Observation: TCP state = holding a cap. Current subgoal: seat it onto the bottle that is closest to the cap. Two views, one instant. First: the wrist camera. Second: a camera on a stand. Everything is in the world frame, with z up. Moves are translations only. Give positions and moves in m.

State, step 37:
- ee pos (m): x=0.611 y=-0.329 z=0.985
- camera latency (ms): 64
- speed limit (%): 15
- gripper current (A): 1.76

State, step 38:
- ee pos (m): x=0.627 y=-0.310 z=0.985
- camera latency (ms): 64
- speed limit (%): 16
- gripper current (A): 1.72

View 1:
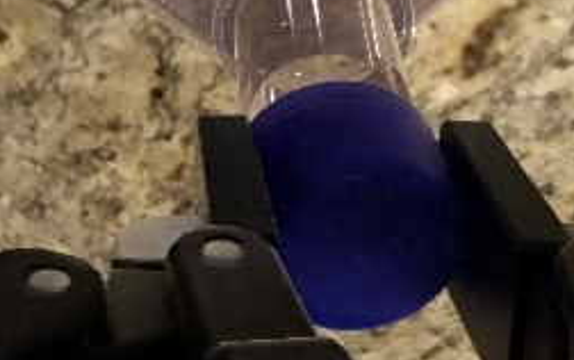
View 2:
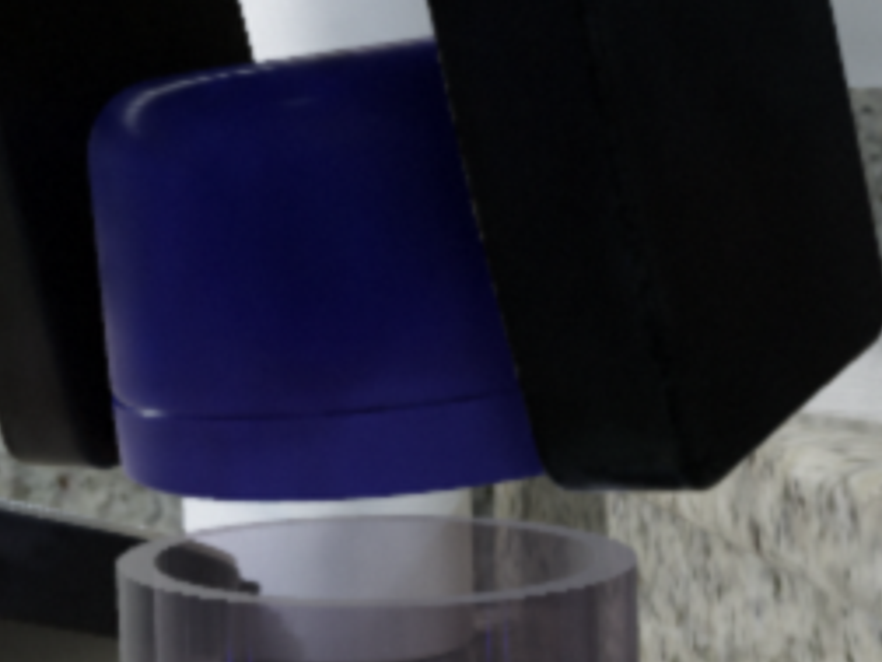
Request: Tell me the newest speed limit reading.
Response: 16%

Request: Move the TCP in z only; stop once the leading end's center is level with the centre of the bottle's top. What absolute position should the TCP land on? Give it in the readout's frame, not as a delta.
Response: x=0.627 y=-0.310 z=0.980

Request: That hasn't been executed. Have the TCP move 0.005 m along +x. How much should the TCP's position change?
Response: x=0.005 y=0.000 z=0.000
